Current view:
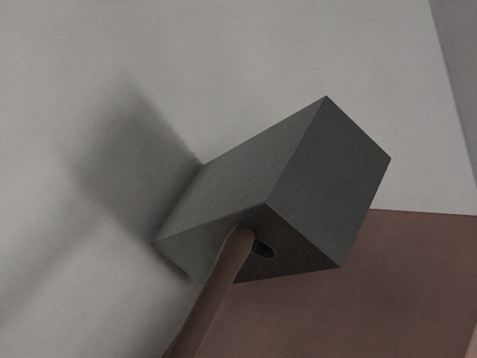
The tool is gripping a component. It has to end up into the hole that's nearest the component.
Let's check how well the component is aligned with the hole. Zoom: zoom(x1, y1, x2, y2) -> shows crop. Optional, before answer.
zoom(150, 140, 330, 320)
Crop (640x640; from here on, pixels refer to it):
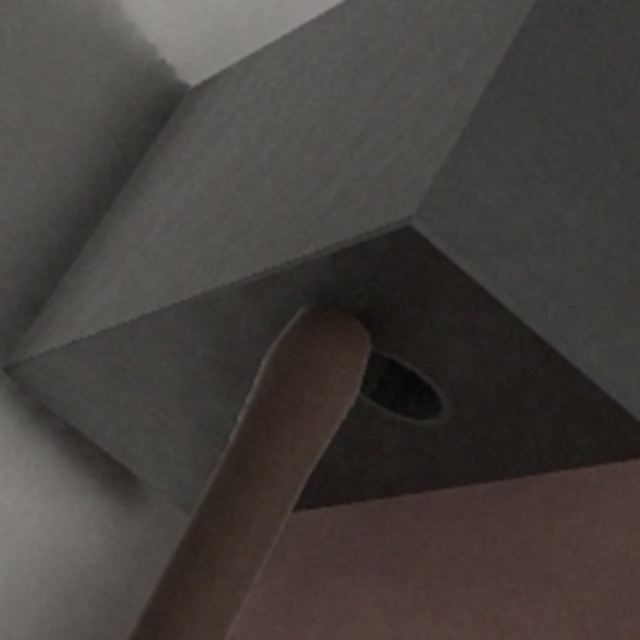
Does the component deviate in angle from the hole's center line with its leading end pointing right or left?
Left
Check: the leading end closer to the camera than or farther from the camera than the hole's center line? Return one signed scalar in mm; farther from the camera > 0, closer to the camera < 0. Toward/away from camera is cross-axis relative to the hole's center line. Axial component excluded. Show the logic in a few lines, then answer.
Leading end at [334, 331], hole at [390, 385]
Gap along the axis ≈ 1.5 mm
Pushed straight in, it lands at [341, 317]
Its miss has a component of 34.6 px closer to the camera
Scale that way ≈ 4.83 px/mm
Offset = 34.6 / 4.83 = 7.2 mm
Final answer: -7.2
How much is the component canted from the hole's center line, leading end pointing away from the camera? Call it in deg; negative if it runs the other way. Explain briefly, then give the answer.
If it were straight, the component would be seen about 65° from end-on
It's seen about 56° from end-on
Its tail end leans 65 - 56 = 9° closer to the camera, so its leading end points farther from the camera
Final answer: +9
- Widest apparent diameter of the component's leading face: 85 px
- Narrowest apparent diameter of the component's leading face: 48 px
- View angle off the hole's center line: 66°
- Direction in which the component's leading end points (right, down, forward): [0.39, -0.68, 0.63]
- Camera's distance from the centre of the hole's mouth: 17.4 cm
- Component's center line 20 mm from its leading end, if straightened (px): [219, 531]
